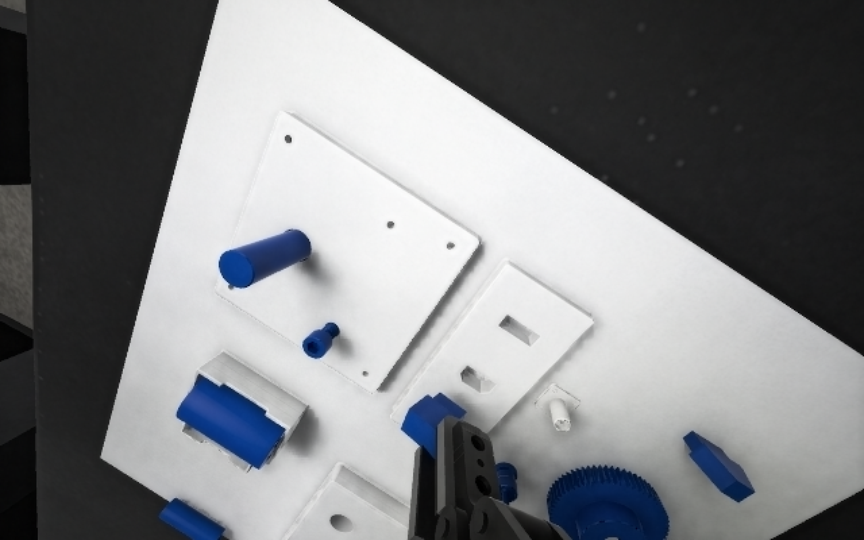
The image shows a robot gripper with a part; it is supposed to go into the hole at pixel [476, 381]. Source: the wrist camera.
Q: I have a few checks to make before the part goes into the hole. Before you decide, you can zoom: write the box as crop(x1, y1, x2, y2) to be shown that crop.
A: crop(380, 340, 530, 490)
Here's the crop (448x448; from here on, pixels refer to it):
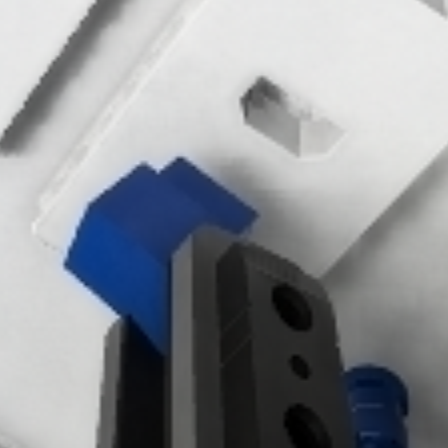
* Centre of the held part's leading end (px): (210, 202)
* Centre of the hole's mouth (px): (288, 123)
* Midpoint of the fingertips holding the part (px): (211, 341)
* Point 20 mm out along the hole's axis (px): (281, 202)
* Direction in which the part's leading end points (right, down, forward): [0.51, -0.06, 0.86]
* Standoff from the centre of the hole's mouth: 13.5 mm
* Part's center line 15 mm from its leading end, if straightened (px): (197, 271)
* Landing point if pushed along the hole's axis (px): (219, 150)
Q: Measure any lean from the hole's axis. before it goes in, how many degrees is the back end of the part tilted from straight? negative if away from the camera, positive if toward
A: +11°
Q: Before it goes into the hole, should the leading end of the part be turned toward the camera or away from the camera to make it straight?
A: toward
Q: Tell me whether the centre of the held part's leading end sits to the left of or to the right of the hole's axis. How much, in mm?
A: 11.5 mm left
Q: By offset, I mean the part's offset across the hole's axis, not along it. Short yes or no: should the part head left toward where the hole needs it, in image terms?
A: No
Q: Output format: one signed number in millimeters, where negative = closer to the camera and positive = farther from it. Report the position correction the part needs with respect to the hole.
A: -8.4
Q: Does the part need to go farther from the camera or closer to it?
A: Closer to the camera, by 8.4 mm.
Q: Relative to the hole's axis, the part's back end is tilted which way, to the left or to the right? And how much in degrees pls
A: 21° left
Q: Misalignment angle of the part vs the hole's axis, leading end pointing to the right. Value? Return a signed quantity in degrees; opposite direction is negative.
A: +21
